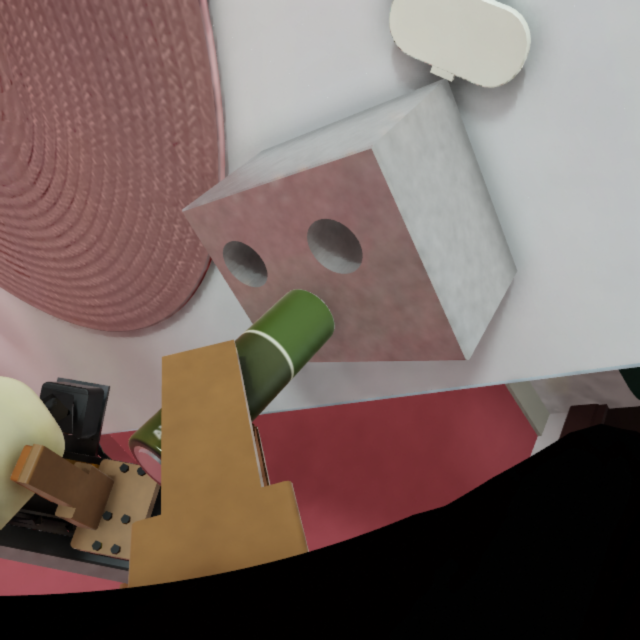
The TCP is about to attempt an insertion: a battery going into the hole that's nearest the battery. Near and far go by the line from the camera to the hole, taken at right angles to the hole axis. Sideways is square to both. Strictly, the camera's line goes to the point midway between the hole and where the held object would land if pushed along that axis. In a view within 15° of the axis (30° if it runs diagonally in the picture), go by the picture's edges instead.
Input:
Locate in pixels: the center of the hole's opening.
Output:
(334, 247)
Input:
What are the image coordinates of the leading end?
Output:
(313, 310)
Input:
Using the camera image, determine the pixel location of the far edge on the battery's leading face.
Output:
(301, 322)
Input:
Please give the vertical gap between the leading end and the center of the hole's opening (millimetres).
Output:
20.8
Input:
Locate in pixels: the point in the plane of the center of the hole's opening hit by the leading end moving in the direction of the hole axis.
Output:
(356, 261)
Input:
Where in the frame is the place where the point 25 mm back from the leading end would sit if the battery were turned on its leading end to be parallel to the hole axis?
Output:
(249, 383)
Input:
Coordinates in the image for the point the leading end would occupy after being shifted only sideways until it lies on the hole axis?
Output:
(289, 294)
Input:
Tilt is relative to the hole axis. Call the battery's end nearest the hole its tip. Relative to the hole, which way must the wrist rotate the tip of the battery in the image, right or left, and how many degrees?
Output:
Left, 3 degrees
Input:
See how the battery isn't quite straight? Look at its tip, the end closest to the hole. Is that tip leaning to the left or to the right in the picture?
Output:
Right
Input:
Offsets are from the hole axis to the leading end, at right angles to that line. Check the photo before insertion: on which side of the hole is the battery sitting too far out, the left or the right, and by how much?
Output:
The right, 6.6 mm
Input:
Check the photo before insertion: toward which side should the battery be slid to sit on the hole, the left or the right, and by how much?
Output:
The left, 6.6 mm
